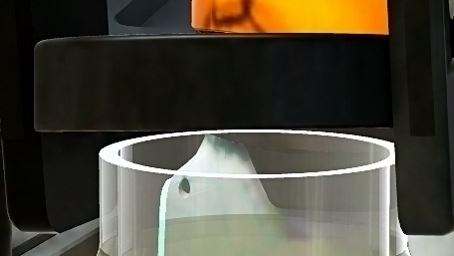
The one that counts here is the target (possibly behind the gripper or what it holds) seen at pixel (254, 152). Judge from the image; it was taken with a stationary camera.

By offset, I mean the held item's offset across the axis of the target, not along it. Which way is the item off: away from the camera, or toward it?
toward

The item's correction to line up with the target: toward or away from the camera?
Away

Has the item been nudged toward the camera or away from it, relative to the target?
Toward it

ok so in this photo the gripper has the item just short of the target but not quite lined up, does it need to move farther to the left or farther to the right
farther to the right

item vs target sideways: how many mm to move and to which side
2.9 mm, right

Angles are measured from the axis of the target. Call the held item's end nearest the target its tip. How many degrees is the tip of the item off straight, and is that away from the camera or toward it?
8°, toward the camera

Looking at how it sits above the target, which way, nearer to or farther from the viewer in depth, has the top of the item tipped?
Away from the viewer

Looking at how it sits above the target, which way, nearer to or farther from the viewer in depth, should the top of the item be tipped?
Toward the viewer
